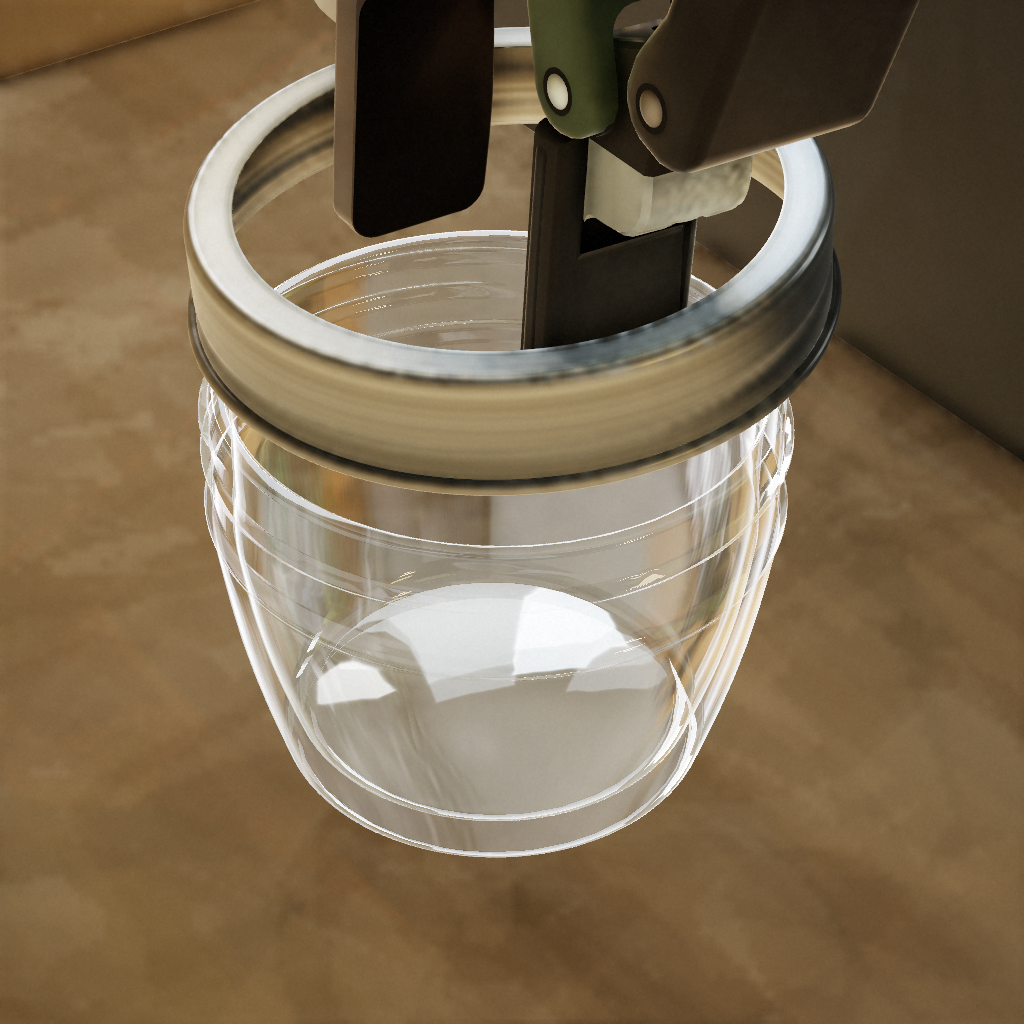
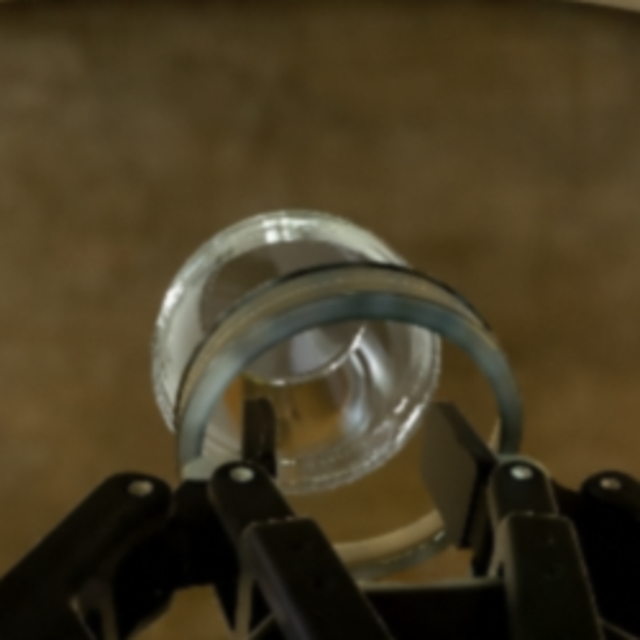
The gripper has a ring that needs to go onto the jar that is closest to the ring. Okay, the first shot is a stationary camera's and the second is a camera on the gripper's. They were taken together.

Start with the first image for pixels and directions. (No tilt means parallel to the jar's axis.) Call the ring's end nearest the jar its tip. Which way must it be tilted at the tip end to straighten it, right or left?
left
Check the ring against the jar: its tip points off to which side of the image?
Right
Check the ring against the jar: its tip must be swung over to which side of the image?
Left
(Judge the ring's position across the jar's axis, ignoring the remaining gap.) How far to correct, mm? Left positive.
2.1 mm
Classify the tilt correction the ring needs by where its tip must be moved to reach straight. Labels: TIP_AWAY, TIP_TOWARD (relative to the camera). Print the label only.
TIP_TOWARD
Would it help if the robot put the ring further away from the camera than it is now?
Yes
